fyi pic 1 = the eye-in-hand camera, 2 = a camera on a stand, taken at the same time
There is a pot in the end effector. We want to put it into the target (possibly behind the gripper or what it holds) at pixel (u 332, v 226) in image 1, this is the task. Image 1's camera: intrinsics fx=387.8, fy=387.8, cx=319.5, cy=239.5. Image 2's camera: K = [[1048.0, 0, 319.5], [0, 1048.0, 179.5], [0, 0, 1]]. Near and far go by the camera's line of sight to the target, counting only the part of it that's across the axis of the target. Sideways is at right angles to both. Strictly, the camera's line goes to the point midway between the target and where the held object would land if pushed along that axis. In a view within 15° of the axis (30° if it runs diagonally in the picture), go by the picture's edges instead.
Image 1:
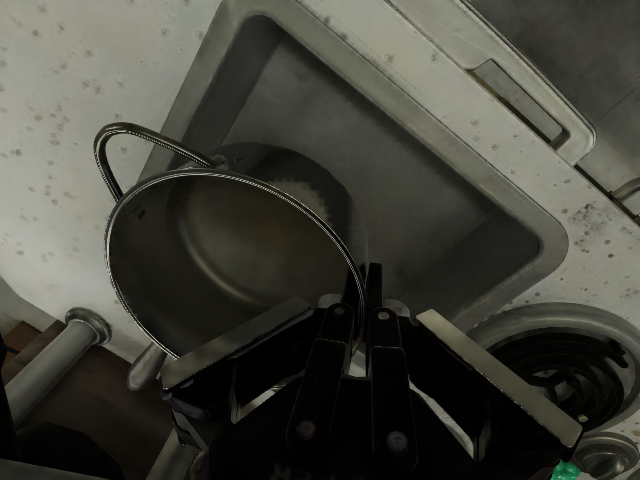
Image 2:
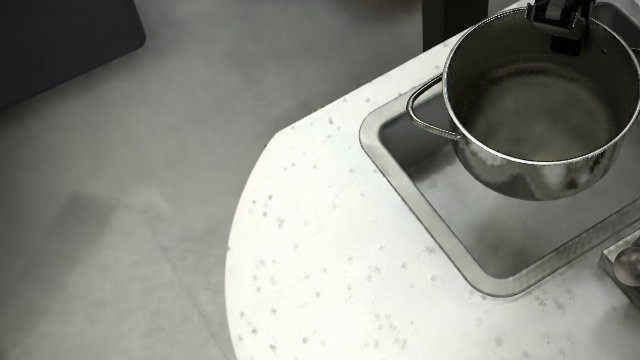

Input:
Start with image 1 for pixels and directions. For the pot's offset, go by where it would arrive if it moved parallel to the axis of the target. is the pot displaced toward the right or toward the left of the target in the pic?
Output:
toward the left
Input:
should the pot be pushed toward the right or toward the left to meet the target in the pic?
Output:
toward the right
